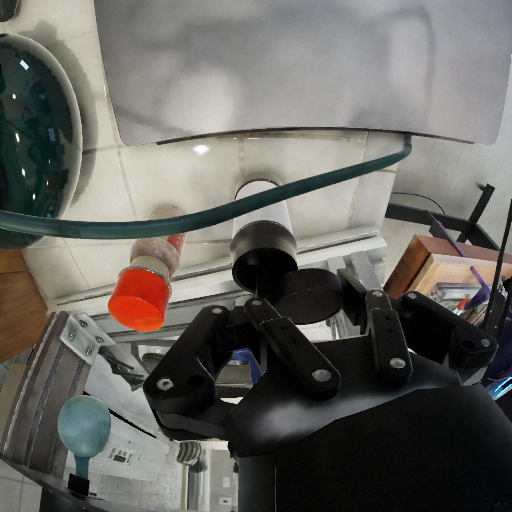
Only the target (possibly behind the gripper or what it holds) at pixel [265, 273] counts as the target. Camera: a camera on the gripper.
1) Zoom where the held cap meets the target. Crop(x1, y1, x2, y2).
crop(200, 190, 410, 400)
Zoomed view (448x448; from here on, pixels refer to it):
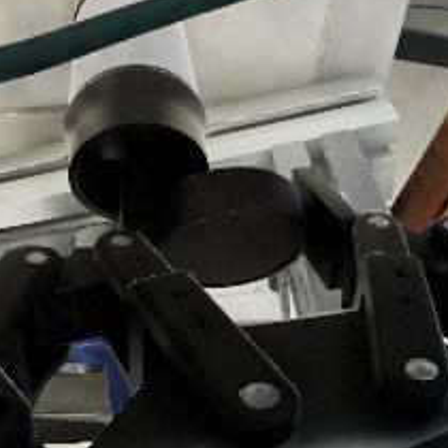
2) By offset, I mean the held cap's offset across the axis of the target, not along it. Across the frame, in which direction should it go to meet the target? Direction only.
left
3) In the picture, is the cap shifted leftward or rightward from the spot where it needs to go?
It's shifted rightward.
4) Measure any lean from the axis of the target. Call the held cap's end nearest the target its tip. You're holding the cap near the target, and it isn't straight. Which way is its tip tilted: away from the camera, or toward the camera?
toward
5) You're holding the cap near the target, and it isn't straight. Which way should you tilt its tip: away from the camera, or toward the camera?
away
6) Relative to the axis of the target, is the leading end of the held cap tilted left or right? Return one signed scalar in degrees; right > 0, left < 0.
2
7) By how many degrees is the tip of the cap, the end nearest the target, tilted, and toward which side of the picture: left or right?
2° to the right
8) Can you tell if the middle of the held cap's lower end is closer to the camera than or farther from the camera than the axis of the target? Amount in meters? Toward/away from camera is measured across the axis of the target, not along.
Farther, 0.013 m
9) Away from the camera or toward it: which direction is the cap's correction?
Toward the camera.
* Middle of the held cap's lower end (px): (224, 213)
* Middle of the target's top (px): (138, 177)
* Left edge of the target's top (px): (69, 187)
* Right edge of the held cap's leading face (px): (299, 203)
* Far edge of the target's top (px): (148, 222)
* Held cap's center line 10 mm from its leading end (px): (228, 242)
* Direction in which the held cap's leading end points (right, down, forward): [-0.02, -0.76, 0.65]
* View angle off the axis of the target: 45°
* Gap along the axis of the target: 0.006 m
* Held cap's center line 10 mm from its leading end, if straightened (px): (229, 239)
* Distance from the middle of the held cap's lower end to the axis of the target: 0.026 m
